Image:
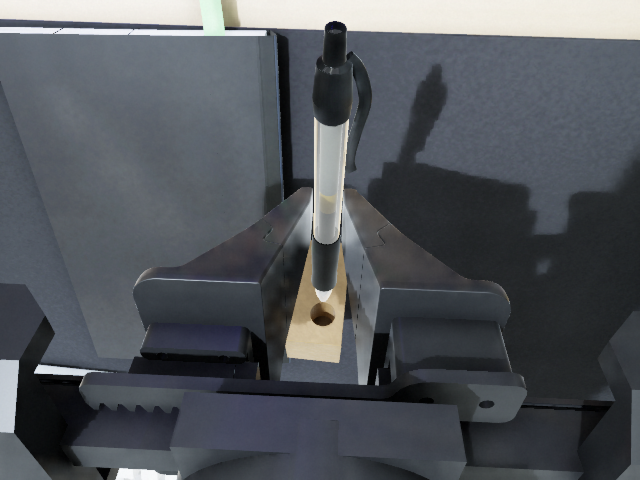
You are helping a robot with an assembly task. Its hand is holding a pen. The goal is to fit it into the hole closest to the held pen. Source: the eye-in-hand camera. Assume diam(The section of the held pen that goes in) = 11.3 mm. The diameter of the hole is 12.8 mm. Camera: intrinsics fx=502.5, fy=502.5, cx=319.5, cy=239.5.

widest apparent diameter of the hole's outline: 25 px
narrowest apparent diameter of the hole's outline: 24 px
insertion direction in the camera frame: [0.00, 0.48, 0.88]
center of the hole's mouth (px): (322, 314)
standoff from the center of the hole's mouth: 21.2 mm
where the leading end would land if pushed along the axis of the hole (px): (322, 314)
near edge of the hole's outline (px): (322, 326)
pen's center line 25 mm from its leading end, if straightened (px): (323, 276)
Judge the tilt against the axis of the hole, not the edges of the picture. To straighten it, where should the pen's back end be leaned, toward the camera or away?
It should be leaned toward the camera.
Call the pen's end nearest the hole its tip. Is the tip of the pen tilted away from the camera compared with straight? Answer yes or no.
no
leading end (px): (323, 298)
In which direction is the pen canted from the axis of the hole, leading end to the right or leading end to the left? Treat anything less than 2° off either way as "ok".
ok
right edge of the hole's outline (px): (335, 314)
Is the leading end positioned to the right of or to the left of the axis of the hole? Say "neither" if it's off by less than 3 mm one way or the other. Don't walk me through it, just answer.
neither
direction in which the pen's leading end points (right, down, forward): [-0.02, 0.55, 0.84]
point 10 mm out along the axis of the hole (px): (322, 307)
